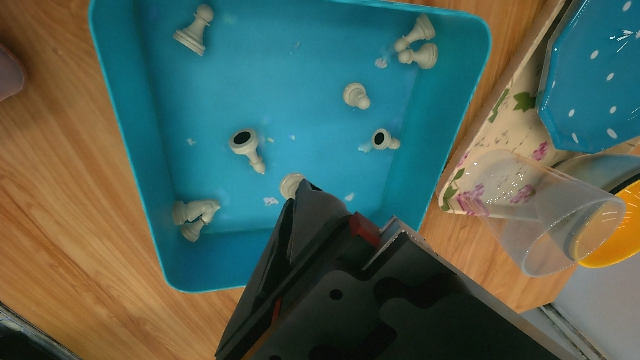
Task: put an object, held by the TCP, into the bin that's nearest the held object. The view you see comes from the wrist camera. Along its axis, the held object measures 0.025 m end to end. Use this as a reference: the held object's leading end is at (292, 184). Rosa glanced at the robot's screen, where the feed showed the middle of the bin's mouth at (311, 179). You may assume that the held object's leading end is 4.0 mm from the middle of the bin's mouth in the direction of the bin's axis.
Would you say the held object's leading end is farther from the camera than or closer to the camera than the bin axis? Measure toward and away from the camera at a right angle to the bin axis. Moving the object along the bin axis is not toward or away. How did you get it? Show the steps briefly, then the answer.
Leading end at (292, 184), bin at (311, 179)
Gap along the axis ≈ 4.0 mm
Pushed straight in, it lands at (291, 181)
Its miss has a component of 5.5 px closer to the camera
Scale that way ≈ 1.39 px/mm
Offset = 5.5 / 1.39 = 4.0 mm
Final answer: closer
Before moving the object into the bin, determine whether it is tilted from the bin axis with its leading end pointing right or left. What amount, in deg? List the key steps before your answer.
Leading end at (292, 184)
10 mm back along its center line: (299, 193)
If it were straight, that would be at (295, 195)
The difference has a component of 4.3 px right
At about 1.87 px/mm, that's 4.3 / 1.87 = 2.3 mm
Its back end leans asin(2.3 / 10) = 13° that way, so its leading end points left
Final answer: 13 degrees left
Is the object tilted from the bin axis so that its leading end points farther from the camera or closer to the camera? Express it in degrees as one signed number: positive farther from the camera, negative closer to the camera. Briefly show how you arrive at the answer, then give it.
Leading end at (292, 184)
10 mm back along its center line: (299, 193)
If it were straight, that would be at (295, 195)
The difference has a component of 0.1 px closer to the camera
At about 1.46 px/mm, that's 0.1 / 1.46 = 0.1 mm
Its back end leans asin(0.1 / 10) = 1° that way, so its leading end points farther from the camera
Final answer: 1
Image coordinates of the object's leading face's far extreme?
(296, 195)
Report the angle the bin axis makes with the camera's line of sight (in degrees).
37
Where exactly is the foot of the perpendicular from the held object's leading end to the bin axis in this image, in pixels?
(313, 183)
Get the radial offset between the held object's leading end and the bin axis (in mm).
11.8
